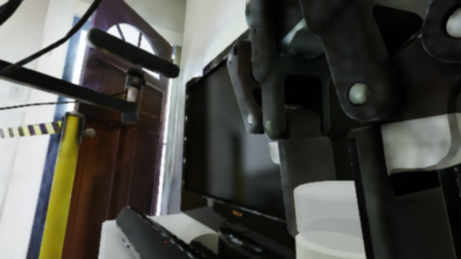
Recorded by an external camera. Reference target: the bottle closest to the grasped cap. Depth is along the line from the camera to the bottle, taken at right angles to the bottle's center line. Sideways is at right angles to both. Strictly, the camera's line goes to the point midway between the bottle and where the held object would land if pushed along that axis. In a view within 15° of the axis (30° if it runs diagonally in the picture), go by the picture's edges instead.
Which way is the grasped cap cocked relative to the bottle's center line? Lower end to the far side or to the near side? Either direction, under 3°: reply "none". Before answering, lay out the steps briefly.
If it were straight, the grasped cap would be seen about 76° from end-on
It's seen about 70° from end-on
Its top leans 76 - 70 = 6° to the near side, so its lower end points to the far side
Answer: far side

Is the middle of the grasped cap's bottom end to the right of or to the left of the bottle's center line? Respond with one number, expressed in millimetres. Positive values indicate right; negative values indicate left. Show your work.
Lower end at (346, 231), bottle at (334, 242)
Gap along the axis ≈ 3.9 mm
Pushed straight on, it lands at (347, 244)
Its miss has a component of 12.2 px right
Scale that way ≈ 3.66 px/mm
Offset = 12.2 / 3.66 = 3.3 mm
Answer: +3.3

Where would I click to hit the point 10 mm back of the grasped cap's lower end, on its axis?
(341, 198)

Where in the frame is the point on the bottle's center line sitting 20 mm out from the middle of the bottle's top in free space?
(330, 177)

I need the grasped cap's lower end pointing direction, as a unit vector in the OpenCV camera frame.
[0.09, 0.99, -0.12]

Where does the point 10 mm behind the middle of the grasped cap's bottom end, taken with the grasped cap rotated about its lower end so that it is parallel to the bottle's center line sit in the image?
(343, 197)
